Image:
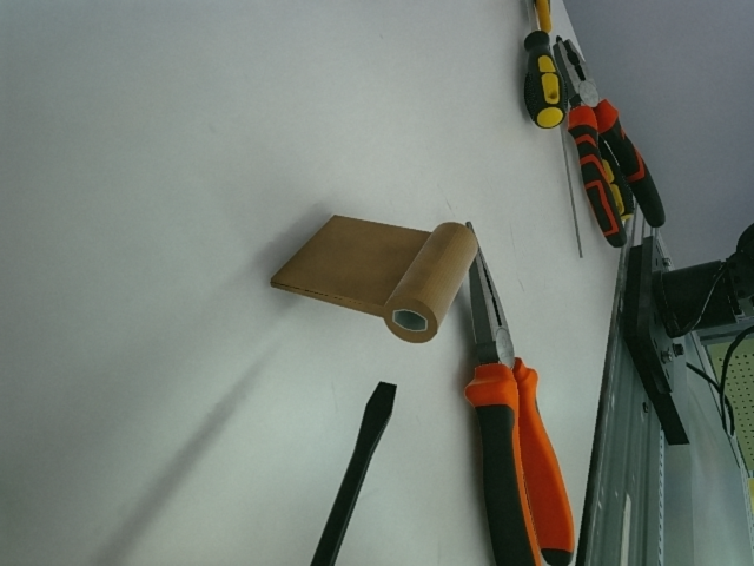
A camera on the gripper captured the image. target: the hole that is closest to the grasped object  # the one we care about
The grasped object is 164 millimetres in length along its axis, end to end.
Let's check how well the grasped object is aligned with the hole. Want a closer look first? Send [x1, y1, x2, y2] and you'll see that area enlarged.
[280, 290, 470, 480]
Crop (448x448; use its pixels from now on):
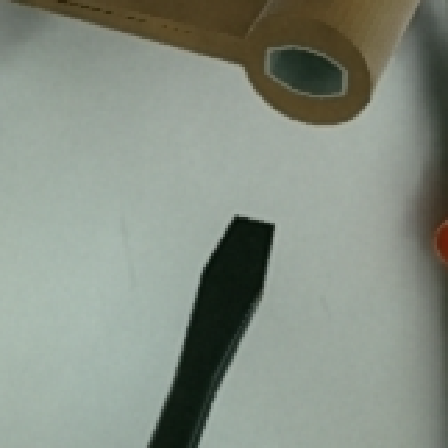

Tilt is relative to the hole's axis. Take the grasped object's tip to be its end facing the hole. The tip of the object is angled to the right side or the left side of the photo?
It is angled to the left side.

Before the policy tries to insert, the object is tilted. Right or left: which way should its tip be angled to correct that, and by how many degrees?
Right, 7 degrees

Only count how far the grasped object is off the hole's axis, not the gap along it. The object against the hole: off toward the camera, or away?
away

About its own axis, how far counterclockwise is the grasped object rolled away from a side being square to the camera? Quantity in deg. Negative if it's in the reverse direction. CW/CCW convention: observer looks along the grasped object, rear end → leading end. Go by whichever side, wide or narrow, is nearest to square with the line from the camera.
12

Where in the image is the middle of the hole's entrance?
(305, 71)

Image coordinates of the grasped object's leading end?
(254, 221)

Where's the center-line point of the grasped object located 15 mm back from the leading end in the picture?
(216, 327)

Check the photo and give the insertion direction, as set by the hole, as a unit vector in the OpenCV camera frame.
[0.38, -0.54, 0.75]

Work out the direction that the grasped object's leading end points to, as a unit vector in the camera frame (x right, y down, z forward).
[0.28, -0.59, 0.75]

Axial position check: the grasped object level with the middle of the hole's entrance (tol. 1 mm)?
No

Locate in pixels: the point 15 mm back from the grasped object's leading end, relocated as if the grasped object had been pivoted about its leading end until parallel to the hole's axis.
(201, 319)

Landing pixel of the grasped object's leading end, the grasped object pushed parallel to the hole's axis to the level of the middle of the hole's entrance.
(299, 140)
